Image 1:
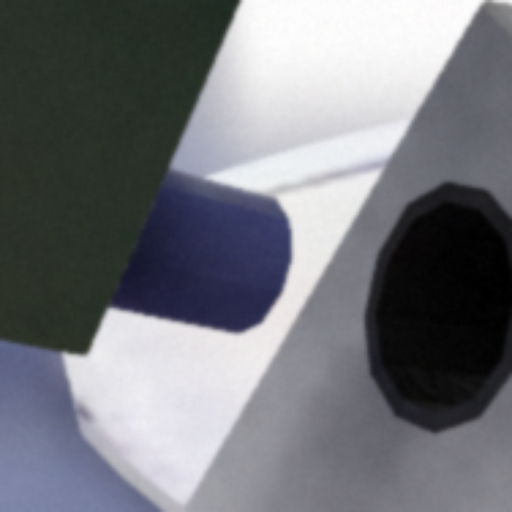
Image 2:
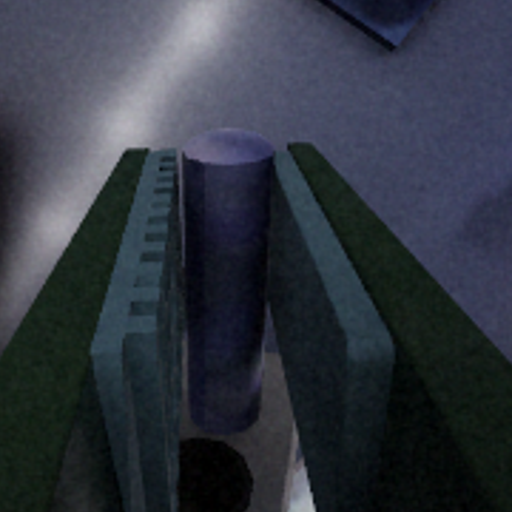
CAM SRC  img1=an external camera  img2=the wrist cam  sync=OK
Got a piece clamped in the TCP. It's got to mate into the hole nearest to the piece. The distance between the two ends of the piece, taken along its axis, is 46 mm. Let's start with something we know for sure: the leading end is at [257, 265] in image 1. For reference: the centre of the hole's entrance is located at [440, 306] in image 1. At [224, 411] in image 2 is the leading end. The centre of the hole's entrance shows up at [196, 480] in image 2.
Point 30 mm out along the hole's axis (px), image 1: [108, 260]
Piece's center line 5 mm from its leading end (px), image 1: [206, 254]
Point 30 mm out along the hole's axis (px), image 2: [198, 330]
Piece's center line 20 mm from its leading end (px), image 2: [225, 309]
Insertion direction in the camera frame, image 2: [-0.02, 0.94, 0.35]
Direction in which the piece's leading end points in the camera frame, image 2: [0.00, 0.90, 0.43]
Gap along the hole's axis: 14 mm
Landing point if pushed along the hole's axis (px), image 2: [222, 478]
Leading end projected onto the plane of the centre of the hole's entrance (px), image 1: [408, 287]
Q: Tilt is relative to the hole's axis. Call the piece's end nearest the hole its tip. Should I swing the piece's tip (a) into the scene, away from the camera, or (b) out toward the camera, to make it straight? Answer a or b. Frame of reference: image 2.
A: b
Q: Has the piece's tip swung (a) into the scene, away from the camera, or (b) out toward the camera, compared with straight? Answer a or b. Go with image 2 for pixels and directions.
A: a
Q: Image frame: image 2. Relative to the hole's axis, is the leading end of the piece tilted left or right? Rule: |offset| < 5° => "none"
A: none
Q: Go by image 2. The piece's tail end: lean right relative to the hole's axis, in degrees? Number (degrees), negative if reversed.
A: -1
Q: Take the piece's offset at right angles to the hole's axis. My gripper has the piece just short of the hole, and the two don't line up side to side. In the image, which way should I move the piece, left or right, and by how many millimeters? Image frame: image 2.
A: Left, 5 mm
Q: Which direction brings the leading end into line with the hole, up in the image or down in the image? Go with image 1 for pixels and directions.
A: Down
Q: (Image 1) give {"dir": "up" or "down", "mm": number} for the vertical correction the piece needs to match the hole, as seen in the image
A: {"dir": "down", "mm": 1}
